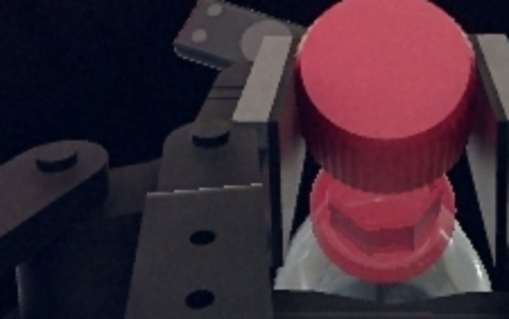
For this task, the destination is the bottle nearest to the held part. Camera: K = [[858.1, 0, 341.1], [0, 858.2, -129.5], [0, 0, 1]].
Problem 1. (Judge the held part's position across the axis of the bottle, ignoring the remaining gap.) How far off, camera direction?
4.6 mm too close to the camera.

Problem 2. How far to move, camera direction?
4.6 mm away from the camera.
